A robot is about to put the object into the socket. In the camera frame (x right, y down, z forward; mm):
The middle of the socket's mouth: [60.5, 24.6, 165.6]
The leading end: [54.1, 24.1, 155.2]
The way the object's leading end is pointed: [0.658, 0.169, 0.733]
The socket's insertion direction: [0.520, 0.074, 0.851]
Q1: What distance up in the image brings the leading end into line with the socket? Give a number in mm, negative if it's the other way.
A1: 0.3

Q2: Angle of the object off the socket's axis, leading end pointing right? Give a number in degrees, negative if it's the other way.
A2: 10

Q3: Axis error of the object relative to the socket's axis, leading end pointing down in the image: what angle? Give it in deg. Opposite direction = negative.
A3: 6
